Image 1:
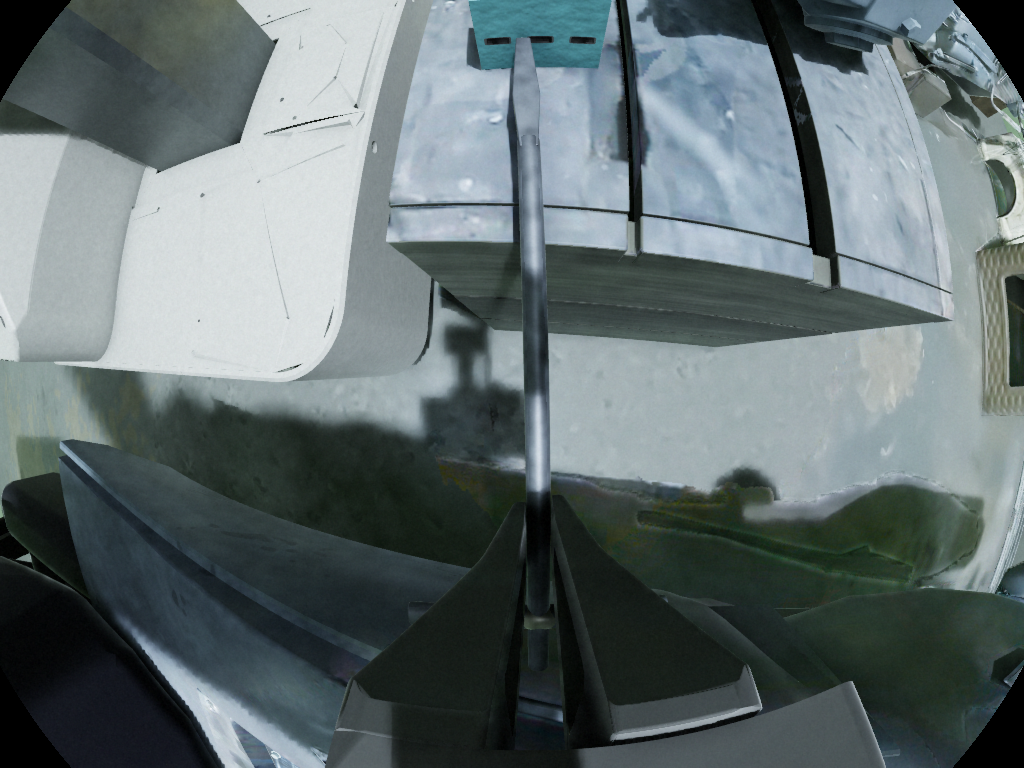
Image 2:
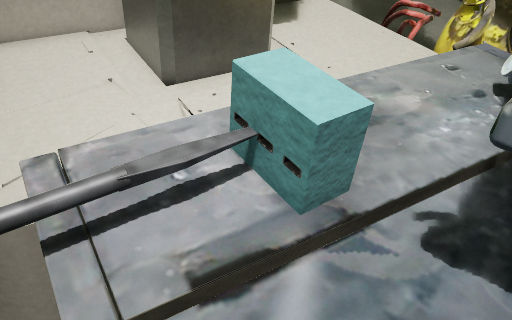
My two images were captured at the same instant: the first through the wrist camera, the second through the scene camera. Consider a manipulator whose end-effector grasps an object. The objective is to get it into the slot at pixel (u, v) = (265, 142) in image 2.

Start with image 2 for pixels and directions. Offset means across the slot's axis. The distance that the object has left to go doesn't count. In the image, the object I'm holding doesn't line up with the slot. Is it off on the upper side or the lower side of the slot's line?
upper

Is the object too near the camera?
No

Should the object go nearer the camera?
Yes

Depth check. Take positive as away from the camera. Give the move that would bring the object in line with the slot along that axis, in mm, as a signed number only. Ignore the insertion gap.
-3.4
